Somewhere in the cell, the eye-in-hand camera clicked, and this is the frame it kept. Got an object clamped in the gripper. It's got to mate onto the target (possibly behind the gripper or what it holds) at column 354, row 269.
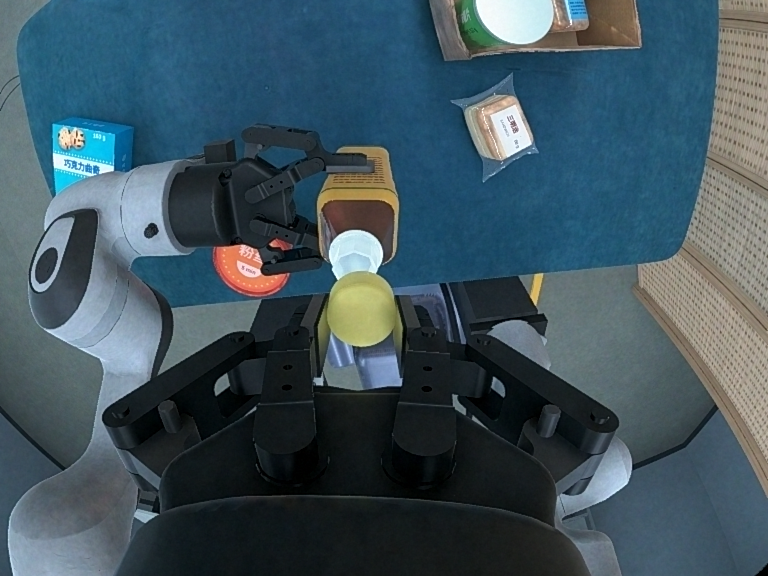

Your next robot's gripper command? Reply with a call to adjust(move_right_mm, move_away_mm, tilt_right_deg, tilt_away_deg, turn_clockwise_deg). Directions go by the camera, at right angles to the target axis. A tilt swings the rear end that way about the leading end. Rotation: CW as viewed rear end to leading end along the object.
adjust(-4.4, 5.0, 0, 14, 0)
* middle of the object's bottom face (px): (361, 301)
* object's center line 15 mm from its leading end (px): (361, 315)
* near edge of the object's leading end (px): (363, 270)
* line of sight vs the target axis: 32.4 degrees
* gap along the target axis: 36 mm
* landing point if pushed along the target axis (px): (363, 262)
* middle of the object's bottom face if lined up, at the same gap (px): (351, 309)
